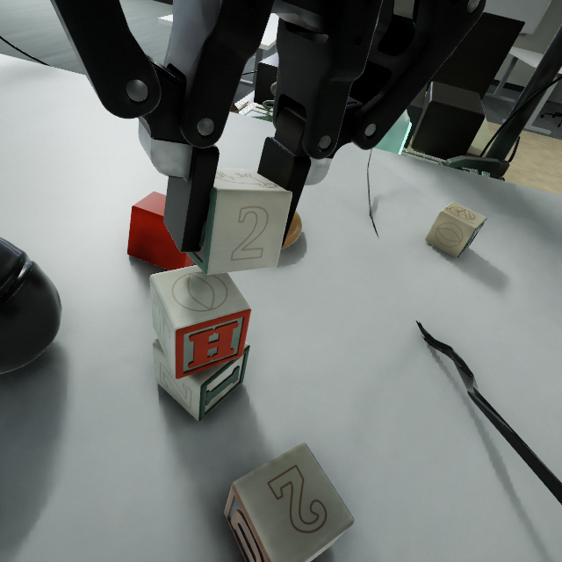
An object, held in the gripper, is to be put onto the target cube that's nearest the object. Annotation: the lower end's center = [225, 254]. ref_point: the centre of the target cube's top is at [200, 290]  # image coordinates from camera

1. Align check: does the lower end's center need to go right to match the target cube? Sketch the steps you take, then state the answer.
Lower end at [225, 254], target cube at [200, 290]
Gap along the axis ≈ 8.9 mm
Pushed straight on, it lands at [223, 271]
Its miss has a component of 21.9 px right
Scale that way ≈ 2.57 px/mm
Offset = 21.9 / 2.57 = 8.5 mm
=> No

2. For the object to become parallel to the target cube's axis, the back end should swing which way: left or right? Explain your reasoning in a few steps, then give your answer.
Lower end at [225, 254]
30 mm back along its center line: [236, 178]
If it were straight, that would be at [232, 185]
The difference has a component of 3.8 px right
At about 2.9 px/mm, that's 3.8 / 2.9 = 1.3 mm
Its back end leans asin(1.3 / 30) = 2° that way, so its lower end points left
=> Left

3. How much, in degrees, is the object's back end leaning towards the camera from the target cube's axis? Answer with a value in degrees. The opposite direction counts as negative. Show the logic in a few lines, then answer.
If it were straight, the object would be seen about 52° from end-on
It's seen about 66° from end-on
Its back end leans 66 - 52 = 14° away from the camera, so its lower end points towards the camera
=> -14

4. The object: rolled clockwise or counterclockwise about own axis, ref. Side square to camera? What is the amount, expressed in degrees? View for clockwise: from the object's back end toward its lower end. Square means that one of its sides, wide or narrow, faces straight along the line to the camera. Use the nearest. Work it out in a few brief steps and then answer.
Across its lower end, its midline runs from [188, 257] to [258, 251]
Square to the camera, that would run from [185, 248] to [264, 260]
So it's rolled about 31° counterclockwise
=> 31° counterclockwise

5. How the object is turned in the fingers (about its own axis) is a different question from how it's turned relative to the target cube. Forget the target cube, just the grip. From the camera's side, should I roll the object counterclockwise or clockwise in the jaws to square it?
clockwise

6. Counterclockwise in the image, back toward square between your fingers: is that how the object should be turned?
No

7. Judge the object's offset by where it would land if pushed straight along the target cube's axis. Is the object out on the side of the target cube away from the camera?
Yes

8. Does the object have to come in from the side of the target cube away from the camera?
Yes

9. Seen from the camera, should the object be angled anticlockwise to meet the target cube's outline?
No
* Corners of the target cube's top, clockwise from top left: [148, 273], [219, 258], [253, 308], [175, 331]
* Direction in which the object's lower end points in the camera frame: [-0.20, 0.87, 0.45]
